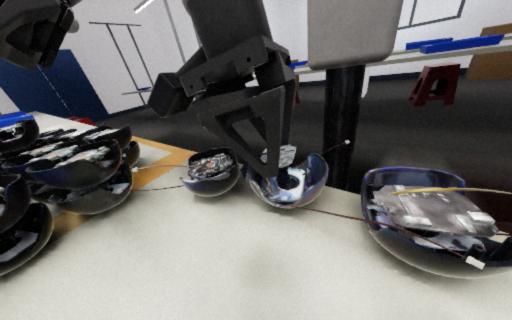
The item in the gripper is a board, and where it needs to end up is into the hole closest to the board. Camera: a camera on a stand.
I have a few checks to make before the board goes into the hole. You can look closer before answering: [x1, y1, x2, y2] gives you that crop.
[220, 130, 320, 230]
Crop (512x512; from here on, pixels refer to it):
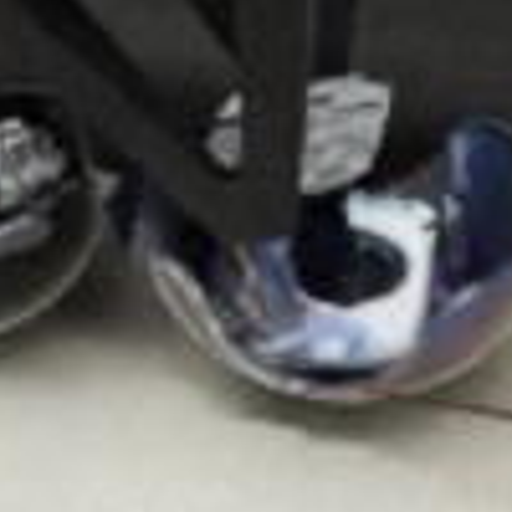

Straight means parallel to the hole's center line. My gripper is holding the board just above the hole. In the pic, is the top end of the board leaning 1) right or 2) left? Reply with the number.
2

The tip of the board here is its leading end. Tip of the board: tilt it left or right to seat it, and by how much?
Left by 9°

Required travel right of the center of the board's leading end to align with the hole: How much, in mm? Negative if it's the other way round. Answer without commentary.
4

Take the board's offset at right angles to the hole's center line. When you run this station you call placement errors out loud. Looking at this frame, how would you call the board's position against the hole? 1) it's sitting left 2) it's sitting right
1
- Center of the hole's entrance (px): [344, 269]
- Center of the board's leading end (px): [328, 263]
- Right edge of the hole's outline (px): [398, 266]
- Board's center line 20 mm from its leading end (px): [306, 185]
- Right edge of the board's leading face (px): [364, 256]
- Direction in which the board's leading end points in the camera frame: [0.29, 0.87, 0.39]
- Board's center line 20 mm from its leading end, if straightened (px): [320, 187]
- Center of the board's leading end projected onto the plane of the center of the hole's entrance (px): [329, 282]
